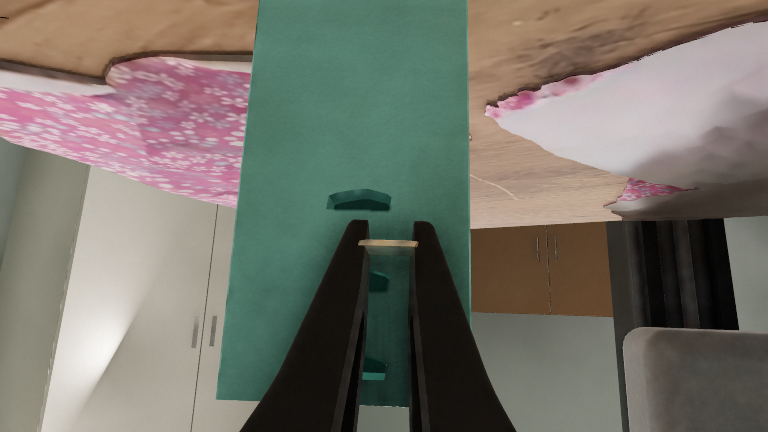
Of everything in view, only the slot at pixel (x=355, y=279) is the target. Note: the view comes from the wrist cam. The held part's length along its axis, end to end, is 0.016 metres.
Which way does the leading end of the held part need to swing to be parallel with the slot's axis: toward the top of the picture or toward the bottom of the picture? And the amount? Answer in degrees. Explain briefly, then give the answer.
Leading end at [388, 252]
10 mm back along its center line: [388, 246]
If it were straight, that would be at [387, 245]
The difference has a component of 1.2 px toward the bottom of the picture
At about 5.69 px/mm, that's 1.2 / 5.69 = 0.2 mm
Its tail end leans asin(0.2 / 10) = 1° that way, so its leading end points toward the top of the picture
=> 1° down

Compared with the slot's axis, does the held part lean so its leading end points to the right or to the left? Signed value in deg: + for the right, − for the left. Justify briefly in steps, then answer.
Leading end at [388, 252]
10 mm back along its center line: [388, 246]
If it were straight, that would be at [387, 245]
The difference has a component of 0.4 px to the right
At about 5.73 px/mm, that's 0.4 / 5.73 = 0.1 mm
Its tail end leans asin(0.1 / 10) = 1° that way, so its leading end points to the left
=> -1

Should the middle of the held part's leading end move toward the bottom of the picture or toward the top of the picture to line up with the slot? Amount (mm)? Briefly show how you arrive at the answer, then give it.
Leading end at [388, 252], slot at [355, 279]
Gap along the axis ≈ 9.9 mm
Pushed straight in, it lands at [389, 258]
Its miss has a component of 21.1 px toward the top of the picture
Scale that way ≈ 4.56 px/mm
Offset = 21.1 / 4.56 = 4.6 mm
=> 4.6 mm down

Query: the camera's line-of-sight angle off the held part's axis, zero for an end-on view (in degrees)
6

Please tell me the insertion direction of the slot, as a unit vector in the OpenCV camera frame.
[0.02, 0.21, 0.98]
